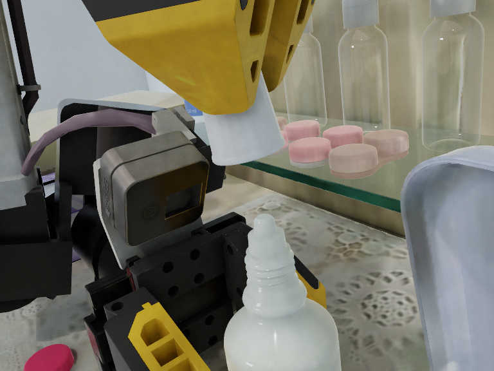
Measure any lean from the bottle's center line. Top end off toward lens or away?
away
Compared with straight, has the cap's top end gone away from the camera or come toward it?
Away
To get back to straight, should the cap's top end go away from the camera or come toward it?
Toward
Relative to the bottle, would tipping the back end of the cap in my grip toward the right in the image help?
Yes
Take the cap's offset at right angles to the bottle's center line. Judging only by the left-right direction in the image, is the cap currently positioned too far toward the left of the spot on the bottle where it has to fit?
Yes
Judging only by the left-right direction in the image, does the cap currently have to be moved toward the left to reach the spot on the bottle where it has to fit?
No
